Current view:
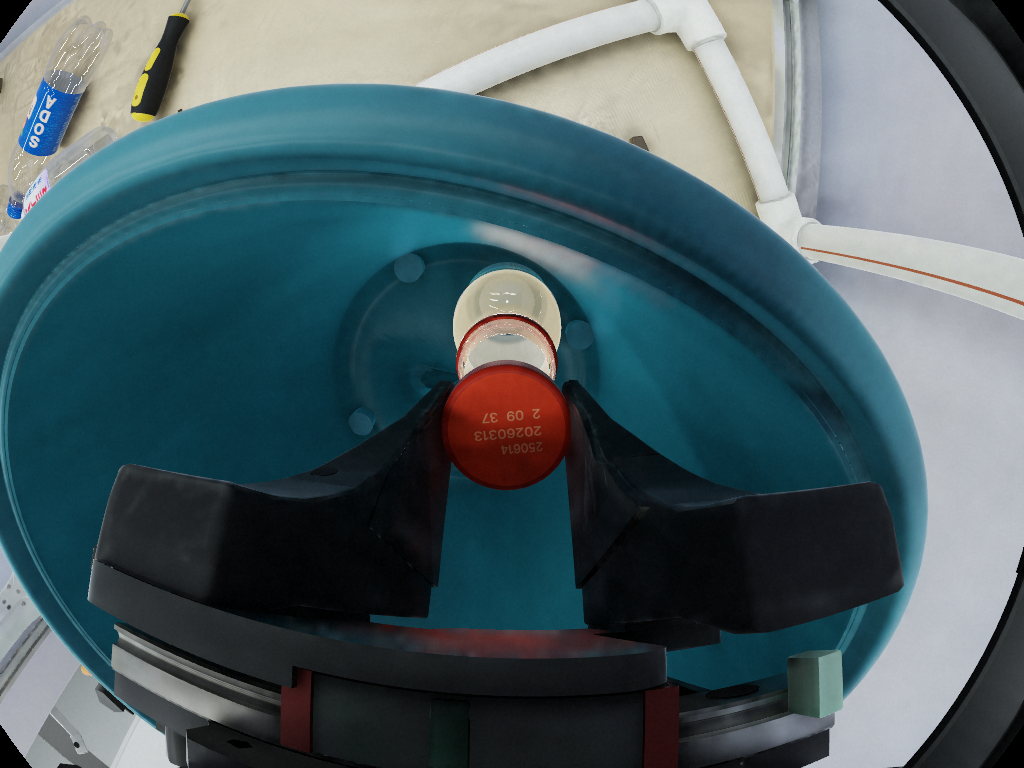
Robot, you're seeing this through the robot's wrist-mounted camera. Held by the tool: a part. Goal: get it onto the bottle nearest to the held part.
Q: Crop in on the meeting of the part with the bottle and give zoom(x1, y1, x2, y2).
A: zoom(450, 240, 690, 480)
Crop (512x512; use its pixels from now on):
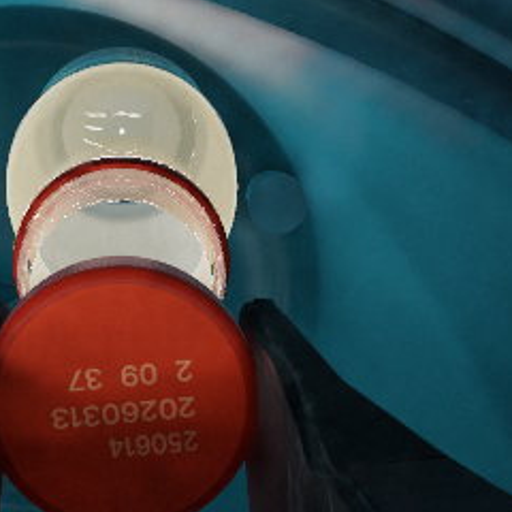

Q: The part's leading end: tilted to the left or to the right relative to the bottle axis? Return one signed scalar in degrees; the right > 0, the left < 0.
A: 0

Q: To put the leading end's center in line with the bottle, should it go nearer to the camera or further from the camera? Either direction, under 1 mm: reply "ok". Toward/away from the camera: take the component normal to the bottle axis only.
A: nearer

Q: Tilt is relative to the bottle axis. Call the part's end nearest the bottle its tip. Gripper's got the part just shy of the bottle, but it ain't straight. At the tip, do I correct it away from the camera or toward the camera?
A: Toward

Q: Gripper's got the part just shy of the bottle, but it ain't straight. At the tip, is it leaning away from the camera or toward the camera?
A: Away

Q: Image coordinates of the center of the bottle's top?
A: (121, 288)

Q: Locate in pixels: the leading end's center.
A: (120, 387)

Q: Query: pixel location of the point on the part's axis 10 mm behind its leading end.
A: (120, 405)

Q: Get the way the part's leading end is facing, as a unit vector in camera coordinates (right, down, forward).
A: [-0.02, -0.17, 0.99]

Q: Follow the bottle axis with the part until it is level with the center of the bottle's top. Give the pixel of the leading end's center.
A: (120, 320)

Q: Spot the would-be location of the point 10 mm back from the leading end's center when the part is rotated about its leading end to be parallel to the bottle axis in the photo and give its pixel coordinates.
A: (120, 418)
